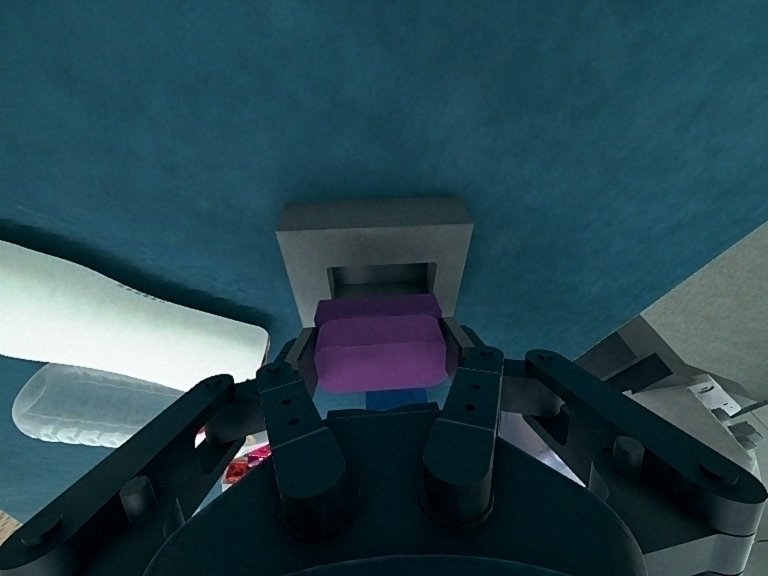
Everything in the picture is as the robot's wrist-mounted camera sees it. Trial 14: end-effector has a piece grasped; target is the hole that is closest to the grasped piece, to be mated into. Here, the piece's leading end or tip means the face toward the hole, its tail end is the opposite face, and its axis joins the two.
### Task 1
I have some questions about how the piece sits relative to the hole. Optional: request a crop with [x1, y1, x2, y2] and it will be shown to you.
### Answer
[240, 210, 470, 440]
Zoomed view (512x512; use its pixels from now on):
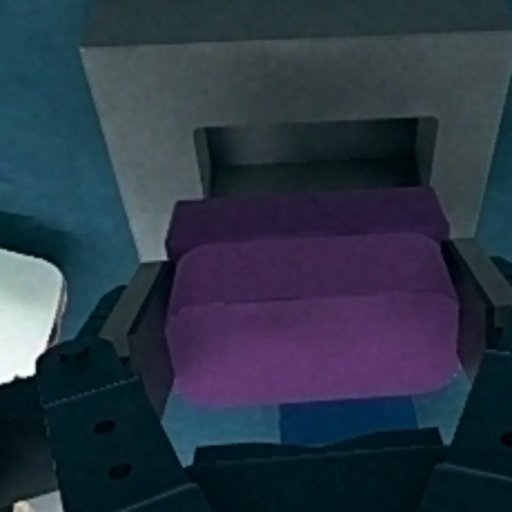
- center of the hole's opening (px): (317, 168)
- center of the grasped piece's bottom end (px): (308, 246)
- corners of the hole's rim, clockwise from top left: (191, 127), (439, 115), (426, 204), (206, 216)
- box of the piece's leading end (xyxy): [172, 184, 436, 303]
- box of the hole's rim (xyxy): [191, 115, 439, 216]
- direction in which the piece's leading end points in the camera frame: [-0.06, -0.48, 0.87]
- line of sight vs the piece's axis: 35 degrees
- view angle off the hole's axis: 43 degrees
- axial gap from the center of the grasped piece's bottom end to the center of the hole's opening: 29.8 mm
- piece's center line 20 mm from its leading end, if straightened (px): (313, 310)
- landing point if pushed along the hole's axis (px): (302, 168)
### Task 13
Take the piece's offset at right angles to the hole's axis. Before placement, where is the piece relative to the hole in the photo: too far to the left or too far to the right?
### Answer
It's too far to the left.
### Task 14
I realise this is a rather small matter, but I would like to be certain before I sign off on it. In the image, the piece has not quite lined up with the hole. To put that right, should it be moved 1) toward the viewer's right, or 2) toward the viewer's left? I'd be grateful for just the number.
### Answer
1
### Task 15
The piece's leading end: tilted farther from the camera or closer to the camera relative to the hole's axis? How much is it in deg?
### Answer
14 degrees farther
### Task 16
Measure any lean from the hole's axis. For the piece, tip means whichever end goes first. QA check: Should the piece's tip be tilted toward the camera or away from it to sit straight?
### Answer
The tip should be tilted 14° toward the camera.
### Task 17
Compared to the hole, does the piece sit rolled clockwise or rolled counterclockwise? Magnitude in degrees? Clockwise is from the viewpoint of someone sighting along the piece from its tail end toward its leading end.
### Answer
1 degree counterclockwise
